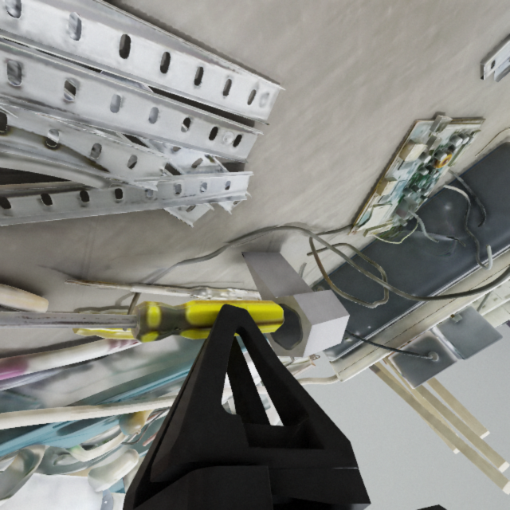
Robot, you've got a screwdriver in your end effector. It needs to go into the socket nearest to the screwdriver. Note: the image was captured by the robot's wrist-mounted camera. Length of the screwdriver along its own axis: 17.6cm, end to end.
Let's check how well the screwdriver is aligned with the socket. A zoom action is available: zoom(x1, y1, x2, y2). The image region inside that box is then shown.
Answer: zoom(160, 220, 330, 390)
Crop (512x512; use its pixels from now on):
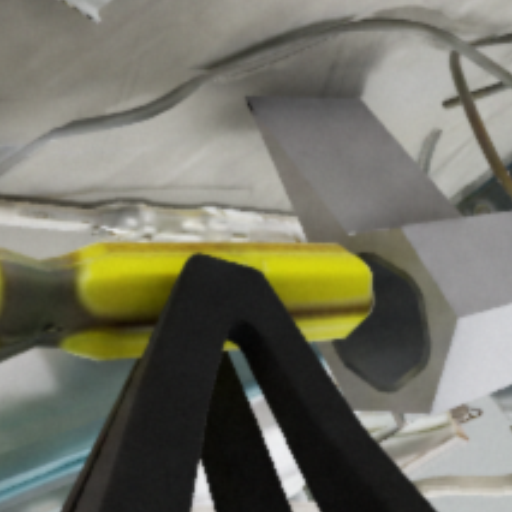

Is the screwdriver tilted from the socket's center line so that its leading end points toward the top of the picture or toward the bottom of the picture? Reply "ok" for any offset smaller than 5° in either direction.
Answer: Down

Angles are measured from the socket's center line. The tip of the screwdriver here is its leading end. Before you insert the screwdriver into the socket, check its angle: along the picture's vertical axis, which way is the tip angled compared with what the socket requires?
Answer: Down

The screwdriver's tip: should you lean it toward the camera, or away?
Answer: away

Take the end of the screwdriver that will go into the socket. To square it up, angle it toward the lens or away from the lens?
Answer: Away from the lens

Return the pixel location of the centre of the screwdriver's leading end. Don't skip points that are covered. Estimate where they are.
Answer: [357, 290]

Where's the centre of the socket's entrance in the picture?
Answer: [375, 321]

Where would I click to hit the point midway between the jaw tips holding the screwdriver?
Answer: [204, 300]

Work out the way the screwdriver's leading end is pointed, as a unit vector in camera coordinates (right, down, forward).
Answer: [0.79, 0.12, 0.61]

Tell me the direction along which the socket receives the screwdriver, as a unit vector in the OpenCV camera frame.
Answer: [0.72, 0.01, 0.69]

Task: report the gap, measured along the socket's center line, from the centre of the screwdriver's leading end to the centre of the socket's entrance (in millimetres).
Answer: 3.3 mm

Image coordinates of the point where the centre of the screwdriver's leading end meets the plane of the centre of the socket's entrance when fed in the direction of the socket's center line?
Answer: [367, 288]
